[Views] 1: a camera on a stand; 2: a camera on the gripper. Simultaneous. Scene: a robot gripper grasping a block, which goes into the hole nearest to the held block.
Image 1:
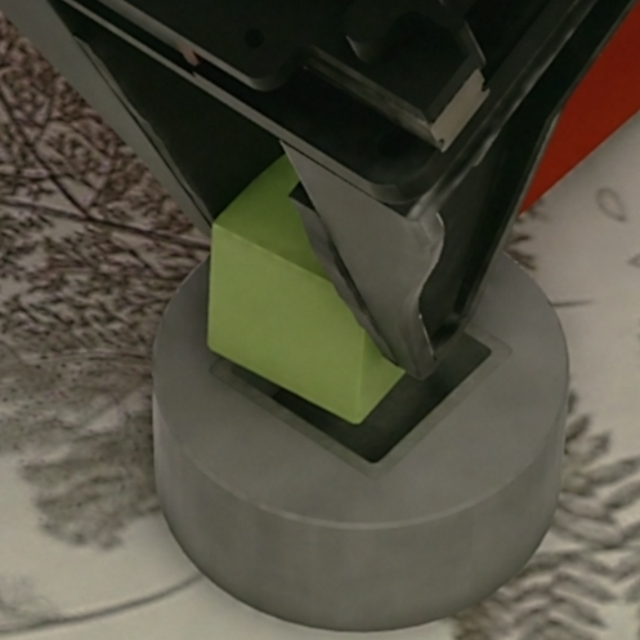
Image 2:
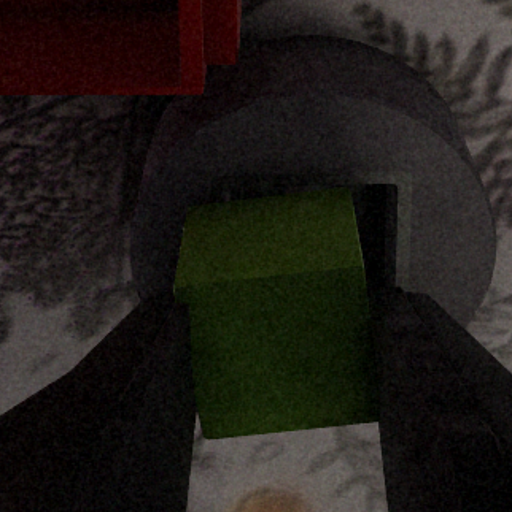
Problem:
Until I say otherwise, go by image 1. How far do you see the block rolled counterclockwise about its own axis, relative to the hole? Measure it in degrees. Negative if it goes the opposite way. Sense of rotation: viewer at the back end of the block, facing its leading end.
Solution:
6
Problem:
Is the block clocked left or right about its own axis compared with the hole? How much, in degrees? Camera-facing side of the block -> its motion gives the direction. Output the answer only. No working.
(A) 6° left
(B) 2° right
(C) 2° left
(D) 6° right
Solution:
D
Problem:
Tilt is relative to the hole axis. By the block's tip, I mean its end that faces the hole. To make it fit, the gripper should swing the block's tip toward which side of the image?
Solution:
Right
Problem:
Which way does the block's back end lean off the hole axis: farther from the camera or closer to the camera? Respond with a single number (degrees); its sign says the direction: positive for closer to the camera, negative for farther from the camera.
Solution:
-3
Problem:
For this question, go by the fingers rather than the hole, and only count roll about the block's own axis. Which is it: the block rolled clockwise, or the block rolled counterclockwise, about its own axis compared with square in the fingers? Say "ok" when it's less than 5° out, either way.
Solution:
counterclockwise
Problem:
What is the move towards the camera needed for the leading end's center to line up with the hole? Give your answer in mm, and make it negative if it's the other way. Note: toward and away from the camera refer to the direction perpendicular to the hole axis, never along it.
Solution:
3.2
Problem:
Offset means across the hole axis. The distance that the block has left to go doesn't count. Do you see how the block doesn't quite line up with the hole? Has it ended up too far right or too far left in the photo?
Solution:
It's ended up too far left.
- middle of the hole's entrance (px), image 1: (360, 360)
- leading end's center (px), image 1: (330, 334)
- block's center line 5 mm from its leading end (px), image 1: (332, 309)
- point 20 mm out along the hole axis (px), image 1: (363, 264)
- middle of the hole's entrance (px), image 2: (312, 259)
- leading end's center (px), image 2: (278, 266)
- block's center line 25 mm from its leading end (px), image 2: (280, 357)
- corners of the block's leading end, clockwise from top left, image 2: (185, 204), (349, 183), (367, 325), (212, 343)
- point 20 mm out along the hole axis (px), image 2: (318, 336)
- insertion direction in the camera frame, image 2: [0.02, -0.42, 0.91]
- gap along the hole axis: 1.6 mm
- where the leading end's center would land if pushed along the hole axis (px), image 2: (278, 260)
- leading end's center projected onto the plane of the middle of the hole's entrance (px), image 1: (330, 341)
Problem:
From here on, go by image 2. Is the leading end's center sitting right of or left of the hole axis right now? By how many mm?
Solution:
left, 5.3 mm
